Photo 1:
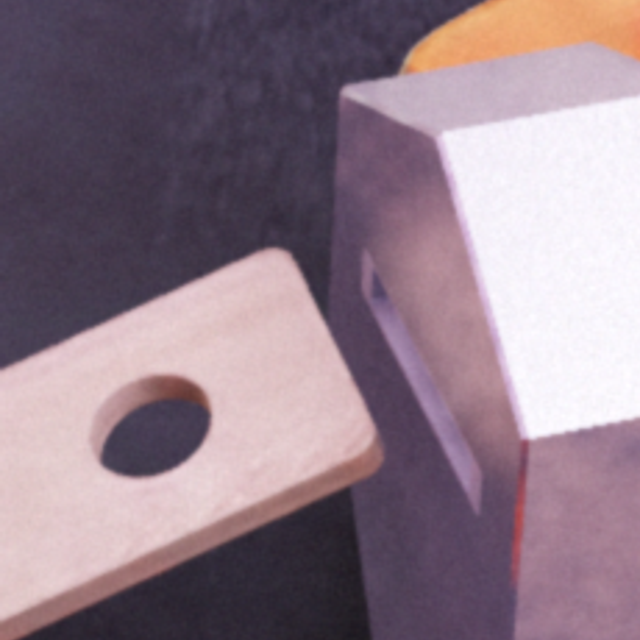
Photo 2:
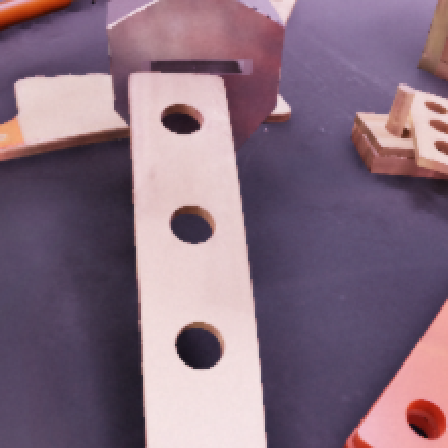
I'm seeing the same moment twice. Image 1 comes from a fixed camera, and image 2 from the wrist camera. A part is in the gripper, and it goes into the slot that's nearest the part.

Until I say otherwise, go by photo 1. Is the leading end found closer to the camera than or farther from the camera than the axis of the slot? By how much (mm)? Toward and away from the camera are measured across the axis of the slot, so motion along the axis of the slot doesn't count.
6.0 mm farther
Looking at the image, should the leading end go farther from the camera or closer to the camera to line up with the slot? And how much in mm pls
6.0 mm closer
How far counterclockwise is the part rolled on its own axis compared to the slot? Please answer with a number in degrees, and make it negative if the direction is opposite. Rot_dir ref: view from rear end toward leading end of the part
-5
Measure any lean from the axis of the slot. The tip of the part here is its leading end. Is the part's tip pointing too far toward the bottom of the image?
No
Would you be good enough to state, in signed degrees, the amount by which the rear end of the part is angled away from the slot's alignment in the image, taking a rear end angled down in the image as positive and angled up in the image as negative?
+14°
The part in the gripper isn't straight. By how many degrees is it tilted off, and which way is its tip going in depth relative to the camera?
14°, tip toward the camera
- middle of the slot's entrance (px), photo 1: (420, 379)
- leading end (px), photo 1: (338, 351)
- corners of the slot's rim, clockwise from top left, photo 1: (372, 266), (472, 457), (469, 496), (370, 304)
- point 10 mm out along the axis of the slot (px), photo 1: (325, 398)
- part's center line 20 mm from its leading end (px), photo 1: (156, 436)
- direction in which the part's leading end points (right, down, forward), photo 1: [0.90, -0.42, 0.10]
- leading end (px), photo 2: (175, 77)
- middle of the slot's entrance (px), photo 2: (197, 67)
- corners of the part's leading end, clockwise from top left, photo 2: (130, 72), (221, 75), (219, 84), (129, 81)
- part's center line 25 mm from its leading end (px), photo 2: (181, 135)
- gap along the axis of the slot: 6.0 mm
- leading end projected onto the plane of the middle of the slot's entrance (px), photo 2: (174, 70)
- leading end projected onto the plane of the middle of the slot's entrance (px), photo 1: (396, 340)
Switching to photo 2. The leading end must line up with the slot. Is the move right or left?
right
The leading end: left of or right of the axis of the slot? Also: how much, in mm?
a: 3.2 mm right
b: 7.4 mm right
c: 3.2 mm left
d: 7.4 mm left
d
